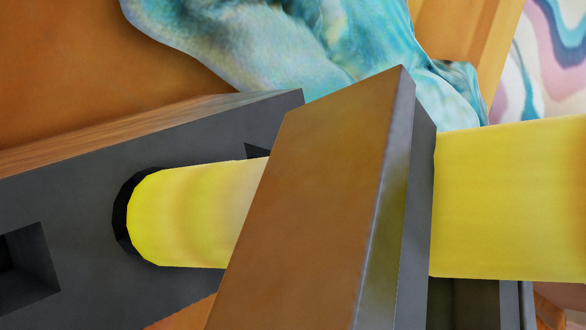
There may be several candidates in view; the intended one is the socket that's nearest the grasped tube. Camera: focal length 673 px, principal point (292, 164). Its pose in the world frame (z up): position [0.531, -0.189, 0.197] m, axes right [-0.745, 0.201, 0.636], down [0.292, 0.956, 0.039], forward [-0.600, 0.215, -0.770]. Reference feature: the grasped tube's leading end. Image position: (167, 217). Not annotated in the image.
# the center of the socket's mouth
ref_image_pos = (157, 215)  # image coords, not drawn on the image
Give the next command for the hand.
Tilt the grasped tube's tail end 8° down in the image and 4° closer to the camera, pivoting on its leading end. Then slide it straight in.
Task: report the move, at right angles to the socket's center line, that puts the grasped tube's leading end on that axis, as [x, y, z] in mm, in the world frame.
[0.1, -0.3, 0.0]
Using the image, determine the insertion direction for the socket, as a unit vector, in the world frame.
[0.00, 0.00, -1.00]
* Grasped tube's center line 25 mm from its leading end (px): (237, 214)
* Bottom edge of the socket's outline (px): (146, 263)
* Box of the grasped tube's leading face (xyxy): [125, 169, 205, 265]
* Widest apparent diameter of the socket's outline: 99 px
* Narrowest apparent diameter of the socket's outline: 86 px
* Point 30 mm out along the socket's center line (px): (229, 229)
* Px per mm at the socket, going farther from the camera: 3.8
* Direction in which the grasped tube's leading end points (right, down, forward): [-0.71, 0.08, 0.70]
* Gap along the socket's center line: 4.4 mm
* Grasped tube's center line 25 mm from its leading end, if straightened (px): (228, 230)
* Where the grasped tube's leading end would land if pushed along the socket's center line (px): (158, 215)
